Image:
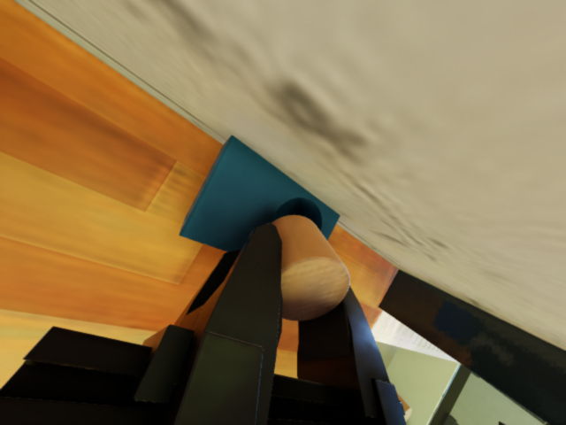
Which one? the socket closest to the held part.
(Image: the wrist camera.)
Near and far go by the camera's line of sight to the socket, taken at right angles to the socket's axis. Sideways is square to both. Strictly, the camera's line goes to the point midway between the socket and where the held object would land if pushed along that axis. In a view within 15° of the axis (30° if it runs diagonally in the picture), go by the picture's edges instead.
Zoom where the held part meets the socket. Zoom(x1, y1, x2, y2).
zoom(190, 150, 340, 300)
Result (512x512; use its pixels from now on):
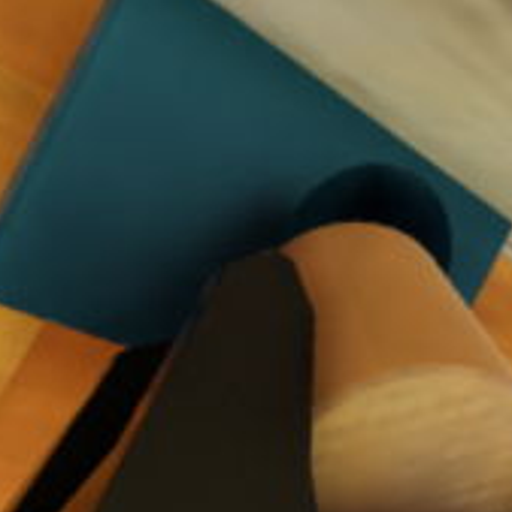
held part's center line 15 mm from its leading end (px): (372, 387)
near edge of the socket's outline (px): (295, 210)
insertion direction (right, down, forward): [-0.41, -0.20, 0.89]
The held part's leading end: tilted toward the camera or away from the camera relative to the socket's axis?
away
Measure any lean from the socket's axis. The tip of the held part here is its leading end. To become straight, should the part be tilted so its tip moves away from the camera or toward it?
It should be tilted so its tip moves toward the camera.
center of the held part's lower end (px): (343, 313)
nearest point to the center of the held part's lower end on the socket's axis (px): (388, 272)
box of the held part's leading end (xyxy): [238, 221, 442, 394]
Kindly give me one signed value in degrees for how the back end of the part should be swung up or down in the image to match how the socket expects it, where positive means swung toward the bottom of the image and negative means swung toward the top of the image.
-18°
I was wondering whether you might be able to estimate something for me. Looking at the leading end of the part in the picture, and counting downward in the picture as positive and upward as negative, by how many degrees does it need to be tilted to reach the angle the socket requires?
+18°
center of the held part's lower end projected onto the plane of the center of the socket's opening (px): (326, 300)
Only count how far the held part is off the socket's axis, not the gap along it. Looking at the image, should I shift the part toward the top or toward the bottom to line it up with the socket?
Shift it toward the top of the image.
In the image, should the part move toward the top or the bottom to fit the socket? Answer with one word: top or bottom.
top
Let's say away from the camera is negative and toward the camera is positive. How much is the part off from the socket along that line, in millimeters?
+2.5 mm
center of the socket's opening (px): (369, 261)
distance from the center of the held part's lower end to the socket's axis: 0.0086 m
